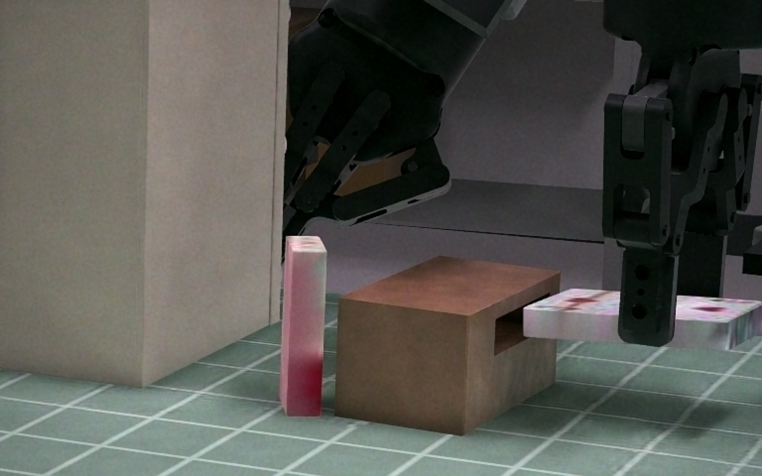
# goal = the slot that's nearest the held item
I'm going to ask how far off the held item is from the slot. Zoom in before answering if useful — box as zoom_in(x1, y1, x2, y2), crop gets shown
zoom_in(402, 116, 762, 476)
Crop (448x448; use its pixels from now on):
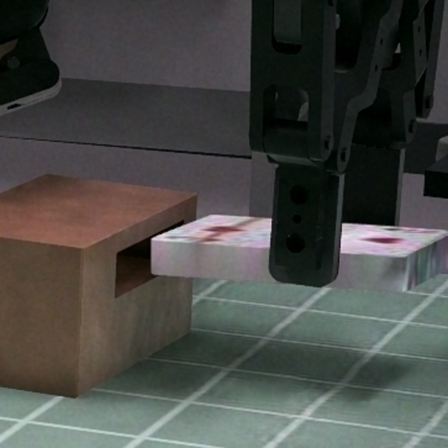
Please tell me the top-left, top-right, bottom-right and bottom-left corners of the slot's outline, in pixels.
(116, 252), (184, 219), (182, 263), (114, 299)
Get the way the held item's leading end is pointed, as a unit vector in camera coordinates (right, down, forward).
[-0.91, -0.06, 0.41]
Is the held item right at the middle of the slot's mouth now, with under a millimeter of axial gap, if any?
No
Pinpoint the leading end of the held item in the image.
(179, 243)
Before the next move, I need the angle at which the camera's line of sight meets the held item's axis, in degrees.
69
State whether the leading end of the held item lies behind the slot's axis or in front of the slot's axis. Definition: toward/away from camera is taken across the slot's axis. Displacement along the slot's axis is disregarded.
Behind
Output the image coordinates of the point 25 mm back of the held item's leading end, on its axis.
(248, 248)
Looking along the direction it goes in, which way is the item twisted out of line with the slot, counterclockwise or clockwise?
It's twisted 2° clockwise out of line.
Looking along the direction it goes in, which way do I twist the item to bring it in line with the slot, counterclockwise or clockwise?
Twist it 2° counterclockwise.
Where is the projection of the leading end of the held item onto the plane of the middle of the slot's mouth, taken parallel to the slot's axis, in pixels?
(164, 241)
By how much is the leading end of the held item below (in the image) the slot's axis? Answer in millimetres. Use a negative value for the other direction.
-6.3
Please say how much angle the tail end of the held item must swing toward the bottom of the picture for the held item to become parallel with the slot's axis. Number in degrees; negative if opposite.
3
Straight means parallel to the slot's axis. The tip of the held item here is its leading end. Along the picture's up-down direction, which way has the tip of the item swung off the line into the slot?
Downward
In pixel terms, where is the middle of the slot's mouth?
(150, 258)
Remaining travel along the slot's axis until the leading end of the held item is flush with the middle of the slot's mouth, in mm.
5.6 mm
